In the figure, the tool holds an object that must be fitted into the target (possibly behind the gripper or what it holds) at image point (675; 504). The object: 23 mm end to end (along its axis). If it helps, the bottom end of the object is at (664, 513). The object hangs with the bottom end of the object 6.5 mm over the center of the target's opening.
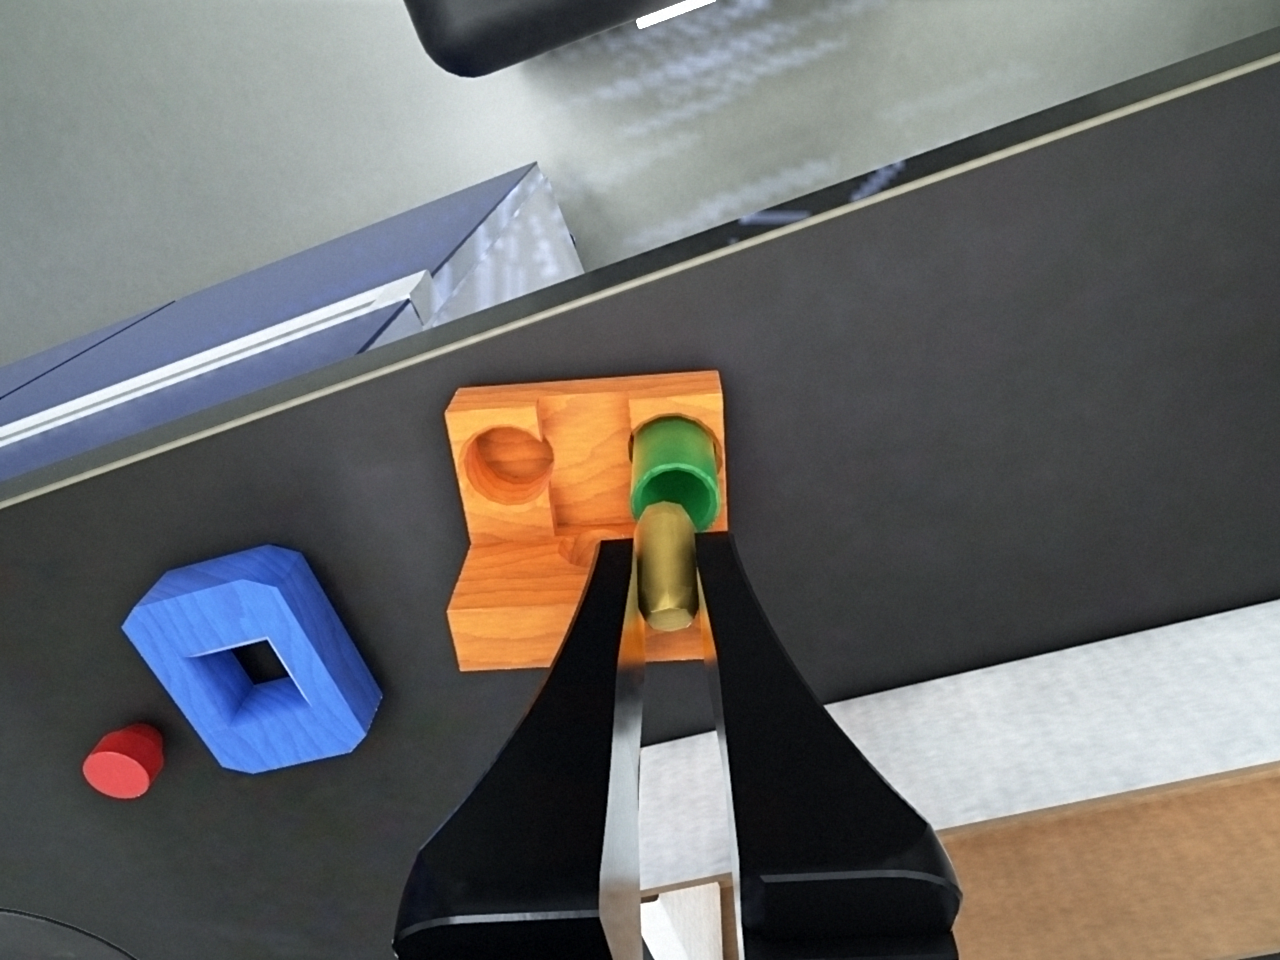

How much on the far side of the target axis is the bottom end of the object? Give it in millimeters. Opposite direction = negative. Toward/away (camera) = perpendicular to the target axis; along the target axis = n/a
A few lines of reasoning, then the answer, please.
Leading end at (664, 513), target at (675, 504)
Gap along the axis ≈ 6.5 mm
Pushed straight in, it lands at (664, 497)
Its miss has a component of 7.1 px towards the camera
Scale that way ≈ 4.39 px/mm
Offset = 7.1 / 4.39 = 1.6 mm
Answer: -1.6
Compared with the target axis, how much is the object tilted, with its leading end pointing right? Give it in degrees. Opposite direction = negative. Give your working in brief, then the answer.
Leading end at (664, 513)
20 mm back along its center line: (668, 605)
If it were straight, that would be at (665, 572)
The difference has a component of 2.8 px right
At about 5.75 px/mm, that's 2.8 / 5.75 = 0.5 mm
Its back end leans asin(0.5 / 20) = 1° that way, so its leading end points left
Answer: -1
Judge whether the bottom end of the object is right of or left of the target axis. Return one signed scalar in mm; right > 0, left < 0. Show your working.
Leading end at (664, 513), target at (675, 504)
Gap along the axis ≈ 6.5 mm
Pushed straight in, it lands at (664, 497)
Its miss has a component of 11.1 px left
Scale that way ≈ 5.03 px/mm
Offset = 11.1 / 5.03 = 2.2 mm
Answer: -2.2
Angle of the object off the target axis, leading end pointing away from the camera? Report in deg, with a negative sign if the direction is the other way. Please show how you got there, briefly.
If it were straight, the object would be seen about 30° from end-on
It's seen about 54° from end-on
Its back end leans 54 - 30 = 24° away from the camera, so its leading end points towards the camera
Answer: -24
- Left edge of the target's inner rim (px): (636, 505)
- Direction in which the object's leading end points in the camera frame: [-0.02, -0.79, 0.61]
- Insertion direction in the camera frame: [0.02, -0.47, 0.88]
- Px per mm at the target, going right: 5.0
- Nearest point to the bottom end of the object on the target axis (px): (675, 520)
